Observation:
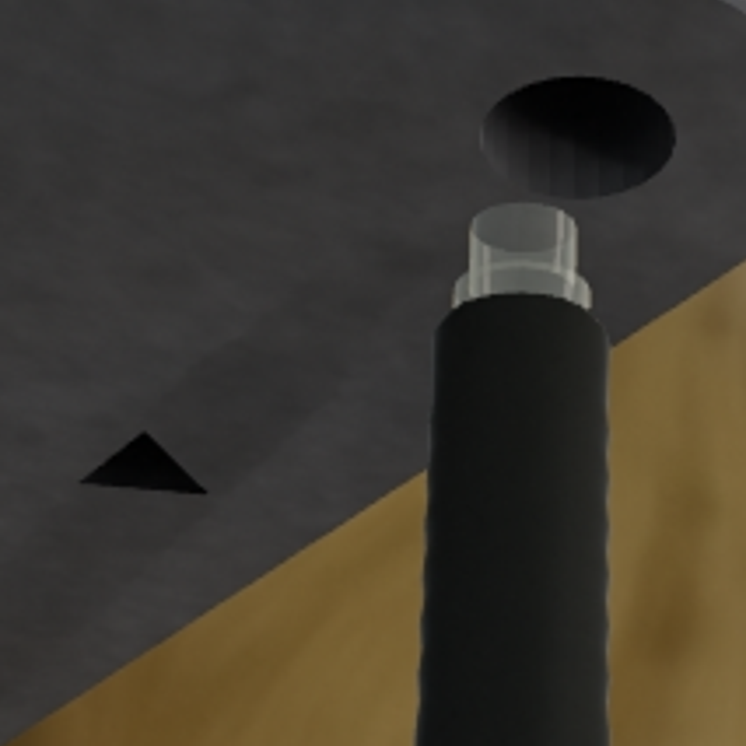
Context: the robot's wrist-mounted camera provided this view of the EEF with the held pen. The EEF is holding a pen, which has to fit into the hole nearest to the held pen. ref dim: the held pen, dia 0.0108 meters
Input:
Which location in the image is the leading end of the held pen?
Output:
[523, 228]
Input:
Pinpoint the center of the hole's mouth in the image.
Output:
[577, 139]
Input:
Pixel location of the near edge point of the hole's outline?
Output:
[579, 76]
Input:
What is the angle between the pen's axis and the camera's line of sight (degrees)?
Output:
61.5°
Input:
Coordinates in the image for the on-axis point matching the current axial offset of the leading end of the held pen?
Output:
[577, 235]
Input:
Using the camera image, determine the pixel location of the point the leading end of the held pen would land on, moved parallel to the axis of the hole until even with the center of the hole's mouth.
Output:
[525, 132]
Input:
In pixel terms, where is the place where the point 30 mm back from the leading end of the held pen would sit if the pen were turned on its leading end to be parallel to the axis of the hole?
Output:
[513, 669]
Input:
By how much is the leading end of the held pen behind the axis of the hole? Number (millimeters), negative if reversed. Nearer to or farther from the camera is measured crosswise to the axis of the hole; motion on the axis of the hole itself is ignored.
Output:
-0.7
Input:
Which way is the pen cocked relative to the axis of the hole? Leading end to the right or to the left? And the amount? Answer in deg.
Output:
right, 0.1°
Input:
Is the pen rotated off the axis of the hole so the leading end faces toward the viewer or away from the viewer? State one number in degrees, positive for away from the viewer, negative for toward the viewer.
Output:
-7.9
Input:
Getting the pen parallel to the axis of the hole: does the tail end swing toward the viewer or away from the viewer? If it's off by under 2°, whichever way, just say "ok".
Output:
toward
